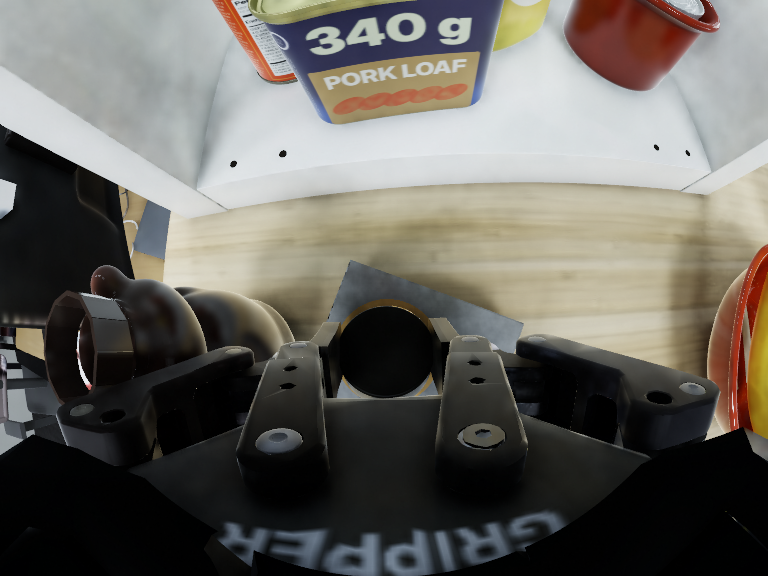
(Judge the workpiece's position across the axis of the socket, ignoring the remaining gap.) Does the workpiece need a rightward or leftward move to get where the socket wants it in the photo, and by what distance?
Leftward, 0.9 mm
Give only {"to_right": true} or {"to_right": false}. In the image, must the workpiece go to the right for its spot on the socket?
{"to_right": false}
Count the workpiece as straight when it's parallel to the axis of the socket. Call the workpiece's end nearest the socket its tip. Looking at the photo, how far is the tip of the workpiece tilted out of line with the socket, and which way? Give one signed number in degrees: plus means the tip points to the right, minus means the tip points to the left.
-4°
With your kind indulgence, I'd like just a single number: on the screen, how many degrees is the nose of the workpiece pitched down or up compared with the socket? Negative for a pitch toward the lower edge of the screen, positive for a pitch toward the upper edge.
-22°
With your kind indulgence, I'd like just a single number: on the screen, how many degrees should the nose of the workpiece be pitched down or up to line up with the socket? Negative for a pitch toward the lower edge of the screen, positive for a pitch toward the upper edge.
+22°
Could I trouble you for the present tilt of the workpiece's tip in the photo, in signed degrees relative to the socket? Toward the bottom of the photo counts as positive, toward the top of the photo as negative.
+22°
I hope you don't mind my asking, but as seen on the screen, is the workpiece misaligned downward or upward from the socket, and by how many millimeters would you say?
Downward, 2.9 mm
